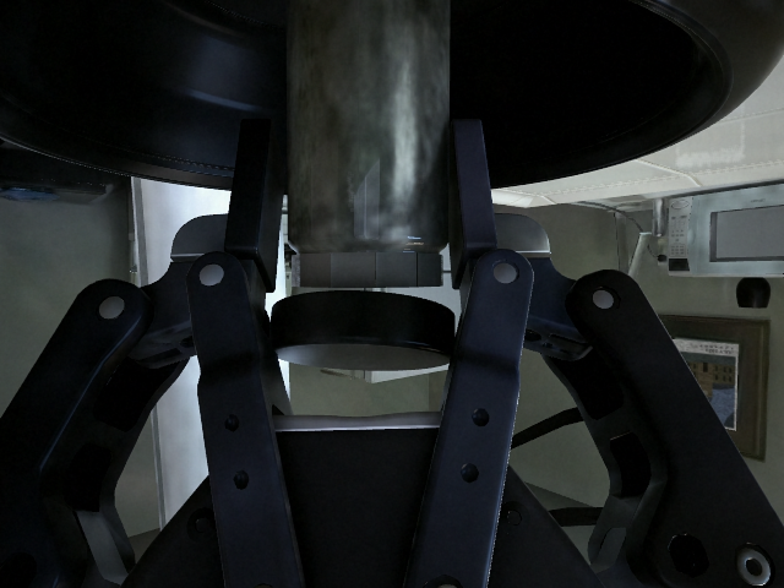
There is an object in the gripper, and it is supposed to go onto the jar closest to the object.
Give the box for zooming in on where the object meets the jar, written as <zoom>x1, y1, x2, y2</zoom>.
<zoom>180, 130, 520, 470</zoom>
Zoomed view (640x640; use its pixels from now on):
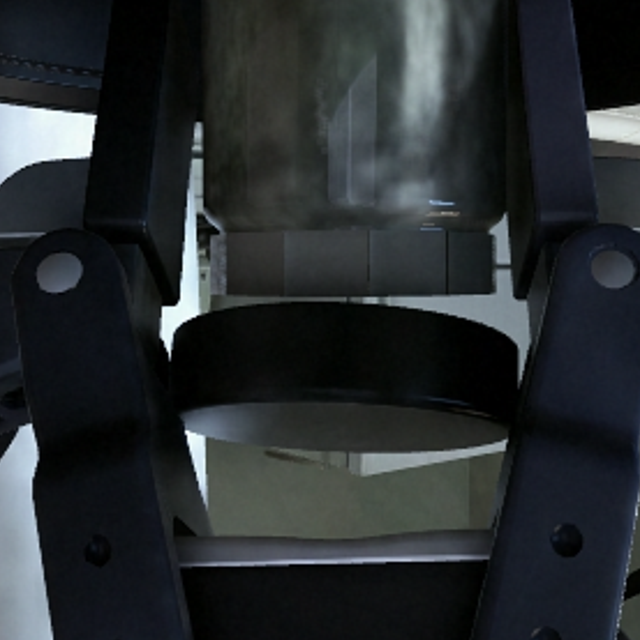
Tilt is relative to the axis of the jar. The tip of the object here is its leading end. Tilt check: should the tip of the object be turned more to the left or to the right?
left
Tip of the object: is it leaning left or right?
Right.
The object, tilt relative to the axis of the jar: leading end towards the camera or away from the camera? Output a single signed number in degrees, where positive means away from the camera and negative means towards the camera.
17.7
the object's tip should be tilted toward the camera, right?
yes
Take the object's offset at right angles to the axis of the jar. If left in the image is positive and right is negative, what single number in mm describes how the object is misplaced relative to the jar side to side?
+1.2 mm
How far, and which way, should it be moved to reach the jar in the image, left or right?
1.2 mm right
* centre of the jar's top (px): (355, 293)
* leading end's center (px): (347, 347)
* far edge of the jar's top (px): (355, 290)
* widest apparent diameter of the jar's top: 282 px
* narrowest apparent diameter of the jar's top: 8 px
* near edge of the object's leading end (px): (349, 300)
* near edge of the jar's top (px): (356, 297)
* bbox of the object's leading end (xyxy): [173, 300, 518, 381]
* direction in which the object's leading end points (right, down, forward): [0.03, -0.96, 0.27]
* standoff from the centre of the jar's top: 7.0 mm
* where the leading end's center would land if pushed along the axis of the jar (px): (347, 294)
